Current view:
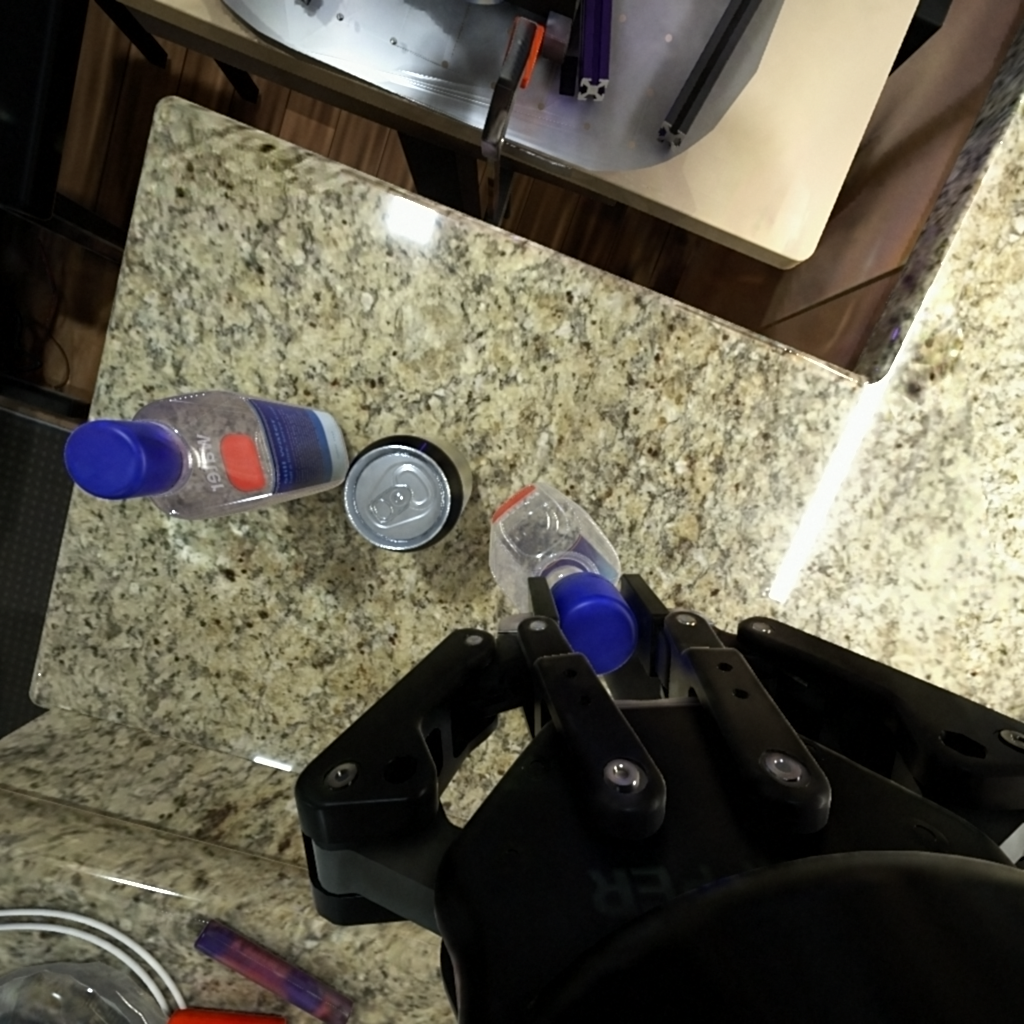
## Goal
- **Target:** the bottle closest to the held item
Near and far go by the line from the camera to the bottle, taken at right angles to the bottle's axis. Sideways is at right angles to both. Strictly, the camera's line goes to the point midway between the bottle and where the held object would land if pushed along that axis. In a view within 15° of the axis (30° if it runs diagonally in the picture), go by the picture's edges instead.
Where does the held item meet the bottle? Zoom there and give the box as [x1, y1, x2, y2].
[530, 530, 660, 660]
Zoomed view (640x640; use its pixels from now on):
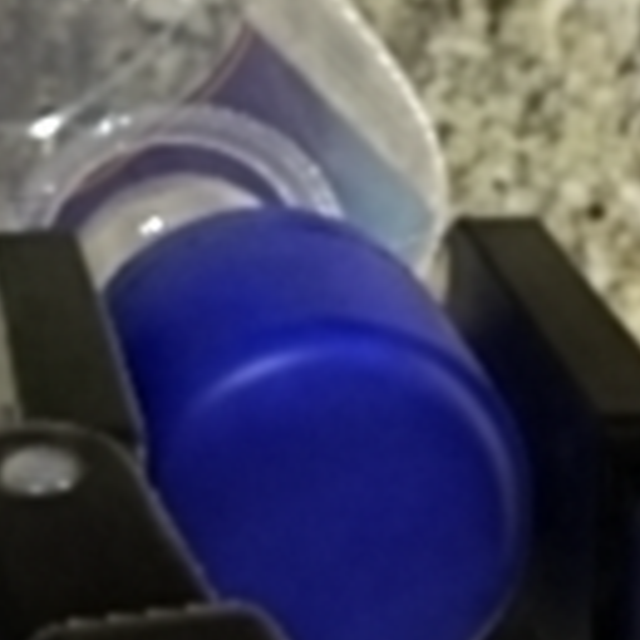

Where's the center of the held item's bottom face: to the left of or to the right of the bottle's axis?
right

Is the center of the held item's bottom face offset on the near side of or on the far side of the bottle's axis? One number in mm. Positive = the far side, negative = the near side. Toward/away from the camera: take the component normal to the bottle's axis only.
-0.5

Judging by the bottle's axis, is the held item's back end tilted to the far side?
yes
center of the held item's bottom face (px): (257, 387)
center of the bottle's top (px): (210, 350)
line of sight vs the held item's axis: 28°
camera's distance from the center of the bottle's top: 18.4 cm
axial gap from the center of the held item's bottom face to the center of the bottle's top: 11.8 mm
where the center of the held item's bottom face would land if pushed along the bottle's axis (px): (229, 334)
